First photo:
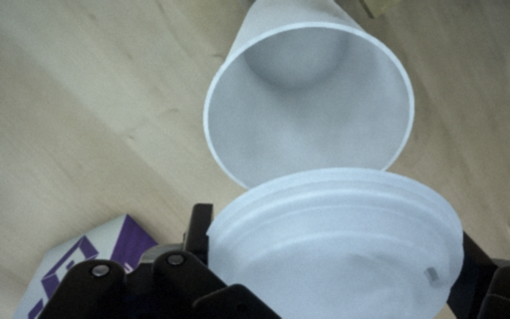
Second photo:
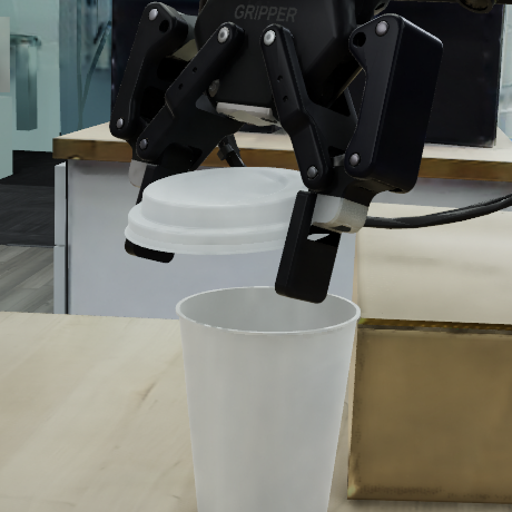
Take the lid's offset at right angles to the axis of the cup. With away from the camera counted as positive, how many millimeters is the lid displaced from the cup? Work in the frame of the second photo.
-24 mm
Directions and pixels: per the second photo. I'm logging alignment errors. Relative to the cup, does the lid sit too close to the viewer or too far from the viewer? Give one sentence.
It sits too close to the viewer.
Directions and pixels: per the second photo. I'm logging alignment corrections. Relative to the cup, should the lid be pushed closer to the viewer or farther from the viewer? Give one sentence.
It should be pushed farther from the viewer.
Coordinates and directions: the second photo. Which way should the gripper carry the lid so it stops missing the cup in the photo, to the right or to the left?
It should carry it to the right.
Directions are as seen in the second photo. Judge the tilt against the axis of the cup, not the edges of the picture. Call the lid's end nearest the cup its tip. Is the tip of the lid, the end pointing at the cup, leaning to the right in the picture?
Yes
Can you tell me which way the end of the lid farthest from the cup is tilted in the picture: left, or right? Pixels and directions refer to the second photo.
Left
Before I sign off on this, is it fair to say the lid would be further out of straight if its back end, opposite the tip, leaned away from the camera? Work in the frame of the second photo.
No
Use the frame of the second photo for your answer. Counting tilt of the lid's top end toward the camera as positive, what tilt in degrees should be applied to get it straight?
-5°
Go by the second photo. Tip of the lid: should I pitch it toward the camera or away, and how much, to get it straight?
Toward, 5°
